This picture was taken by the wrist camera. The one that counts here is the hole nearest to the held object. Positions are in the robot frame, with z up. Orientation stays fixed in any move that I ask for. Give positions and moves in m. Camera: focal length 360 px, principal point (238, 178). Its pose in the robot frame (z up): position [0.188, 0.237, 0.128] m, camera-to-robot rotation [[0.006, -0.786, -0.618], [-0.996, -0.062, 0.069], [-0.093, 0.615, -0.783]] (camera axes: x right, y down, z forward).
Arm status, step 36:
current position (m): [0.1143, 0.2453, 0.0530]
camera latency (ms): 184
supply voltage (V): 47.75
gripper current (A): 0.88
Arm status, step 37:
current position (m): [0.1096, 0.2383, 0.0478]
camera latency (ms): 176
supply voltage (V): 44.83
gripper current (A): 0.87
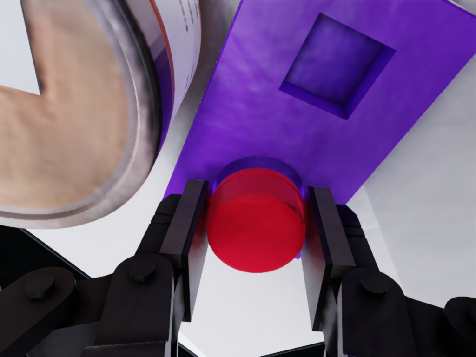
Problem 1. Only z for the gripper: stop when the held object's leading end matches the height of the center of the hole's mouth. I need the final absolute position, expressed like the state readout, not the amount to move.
[0.1096, 0.2383, 0.0361]
